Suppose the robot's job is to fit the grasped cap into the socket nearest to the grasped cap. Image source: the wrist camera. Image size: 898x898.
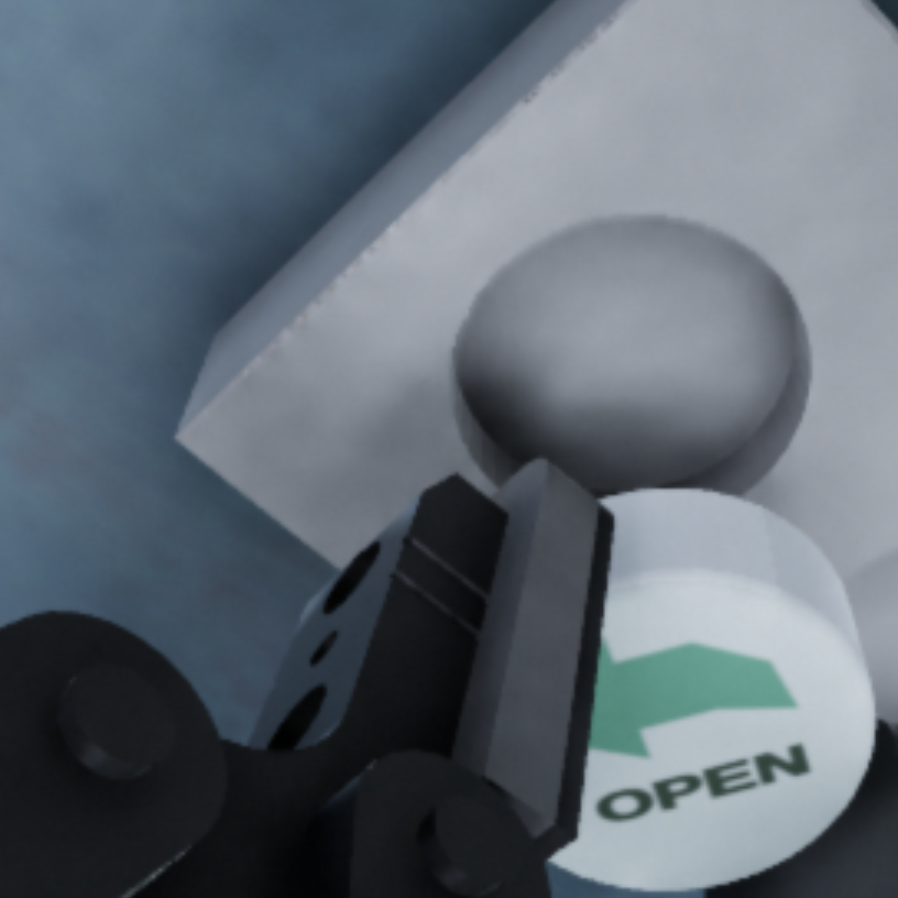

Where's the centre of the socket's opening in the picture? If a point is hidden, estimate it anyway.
[632, 383]
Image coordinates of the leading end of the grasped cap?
[666, 652]
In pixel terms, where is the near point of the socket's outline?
[603, 216]
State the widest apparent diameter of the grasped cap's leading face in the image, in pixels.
376 px
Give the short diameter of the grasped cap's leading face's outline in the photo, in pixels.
307 px
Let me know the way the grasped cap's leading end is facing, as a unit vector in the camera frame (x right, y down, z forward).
[-0.01, -0.26, 0.96]
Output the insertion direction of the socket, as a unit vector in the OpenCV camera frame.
[-0.07, -0.35, 0.93]
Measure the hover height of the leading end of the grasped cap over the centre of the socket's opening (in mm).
26.5 mm
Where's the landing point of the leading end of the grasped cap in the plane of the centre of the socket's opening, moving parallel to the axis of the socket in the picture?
[638, 488]
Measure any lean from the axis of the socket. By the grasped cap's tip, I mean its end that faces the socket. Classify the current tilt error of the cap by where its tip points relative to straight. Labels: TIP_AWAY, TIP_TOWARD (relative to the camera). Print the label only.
TIP_AWAY
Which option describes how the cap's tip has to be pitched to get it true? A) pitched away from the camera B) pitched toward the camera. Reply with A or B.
B
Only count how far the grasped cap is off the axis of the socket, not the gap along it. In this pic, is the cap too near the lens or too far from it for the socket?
Too far
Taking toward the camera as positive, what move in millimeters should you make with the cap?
12.0 mm
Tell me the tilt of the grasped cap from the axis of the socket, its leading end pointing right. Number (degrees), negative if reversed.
2
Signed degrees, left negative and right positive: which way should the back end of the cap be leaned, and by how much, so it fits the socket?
+2°
